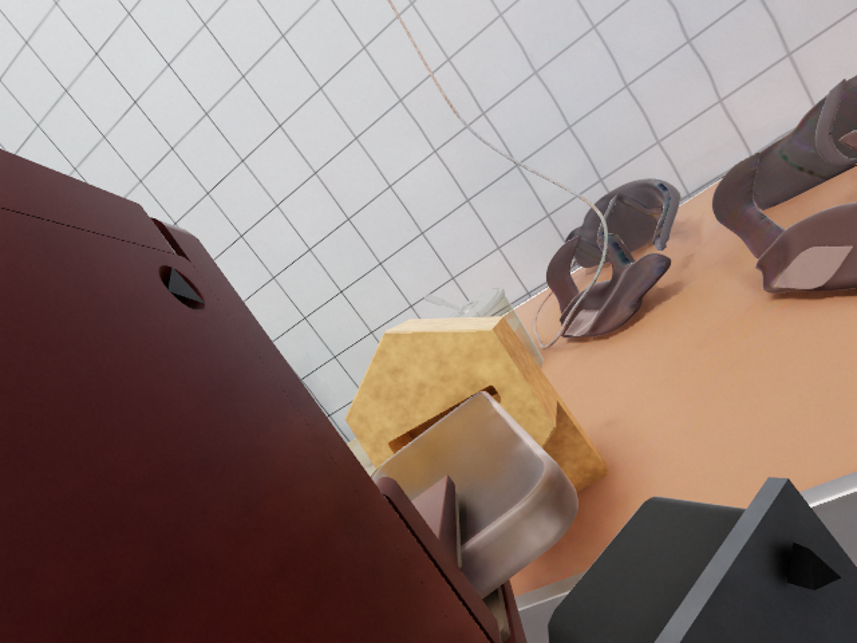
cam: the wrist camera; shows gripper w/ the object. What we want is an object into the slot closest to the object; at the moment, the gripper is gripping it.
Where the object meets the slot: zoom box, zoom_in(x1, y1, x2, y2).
zoom_in(290, 310, 570, 590)
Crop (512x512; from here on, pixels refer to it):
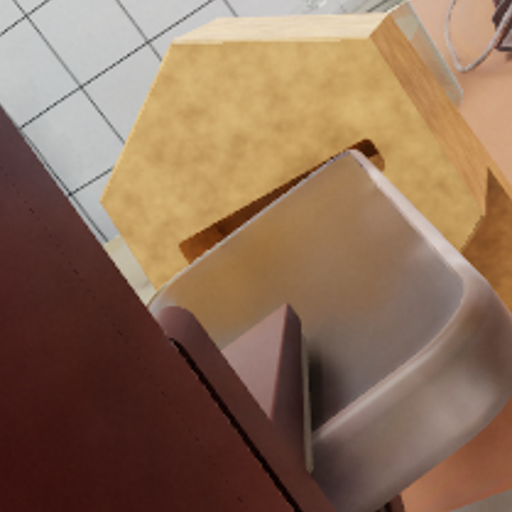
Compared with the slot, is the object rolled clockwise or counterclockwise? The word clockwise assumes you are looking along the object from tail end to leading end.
Counterclockwise
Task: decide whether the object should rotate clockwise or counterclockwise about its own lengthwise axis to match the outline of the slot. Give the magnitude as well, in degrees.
Clockwise, 4°
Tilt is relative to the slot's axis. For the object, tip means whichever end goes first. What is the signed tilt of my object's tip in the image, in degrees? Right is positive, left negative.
-15°
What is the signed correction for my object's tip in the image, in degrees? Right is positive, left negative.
15°
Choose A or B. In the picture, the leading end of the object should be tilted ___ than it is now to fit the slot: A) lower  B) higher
B
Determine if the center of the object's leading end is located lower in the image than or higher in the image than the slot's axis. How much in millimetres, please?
Lower, 0.3 mm
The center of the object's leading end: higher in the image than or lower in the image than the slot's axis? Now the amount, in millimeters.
Lower, 0.3 mm
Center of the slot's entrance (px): (278, 208)
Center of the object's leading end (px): (261, 232)
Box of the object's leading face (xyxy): [167, 156, 354, 309]
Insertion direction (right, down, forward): [0.28, -0.16, 0.95]
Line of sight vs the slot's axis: 26°
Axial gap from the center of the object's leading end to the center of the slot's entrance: 19.7 mm
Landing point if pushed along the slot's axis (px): (276, 209)
